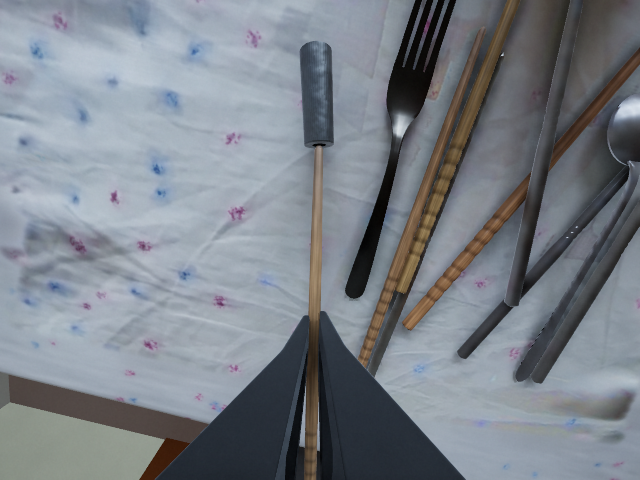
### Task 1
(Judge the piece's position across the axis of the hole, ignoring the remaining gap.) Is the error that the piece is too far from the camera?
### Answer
No
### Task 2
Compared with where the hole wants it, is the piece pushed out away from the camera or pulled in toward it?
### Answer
Pulled in
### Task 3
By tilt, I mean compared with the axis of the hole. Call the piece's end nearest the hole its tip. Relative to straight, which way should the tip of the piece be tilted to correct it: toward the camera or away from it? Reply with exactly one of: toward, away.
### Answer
toward
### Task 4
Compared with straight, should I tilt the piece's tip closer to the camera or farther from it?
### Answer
Closer to the camera.
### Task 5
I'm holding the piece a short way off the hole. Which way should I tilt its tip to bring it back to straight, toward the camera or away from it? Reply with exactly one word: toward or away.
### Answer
toward
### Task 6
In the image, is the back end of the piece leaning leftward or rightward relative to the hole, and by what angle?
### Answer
Leftward, 4°
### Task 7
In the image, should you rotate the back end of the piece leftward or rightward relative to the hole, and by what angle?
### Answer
Rightward, 4°
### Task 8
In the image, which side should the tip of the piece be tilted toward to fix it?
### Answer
Left
